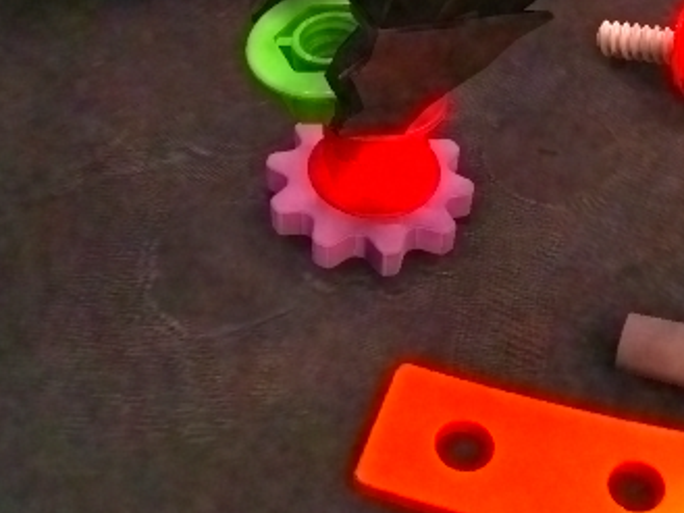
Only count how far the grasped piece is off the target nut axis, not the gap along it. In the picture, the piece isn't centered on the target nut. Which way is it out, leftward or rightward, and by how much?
Leftward, 8.9 mm

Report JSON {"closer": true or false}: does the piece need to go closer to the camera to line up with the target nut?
{"closer": false}

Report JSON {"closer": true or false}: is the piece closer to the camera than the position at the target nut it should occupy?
{"closer": true}

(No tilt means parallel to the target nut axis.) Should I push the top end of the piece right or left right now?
Right

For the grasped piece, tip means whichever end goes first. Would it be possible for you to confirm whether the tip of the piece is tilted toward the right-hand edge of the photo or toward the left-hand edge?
It is tilted toward the right-hand edge.

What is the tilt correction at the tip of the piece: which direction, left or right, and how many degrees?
Left, 7.9°

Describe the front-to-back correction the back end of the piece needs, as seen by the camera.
Leaning away from the camera

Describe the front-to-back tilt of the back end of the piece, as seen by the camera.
Leaning toward the camera
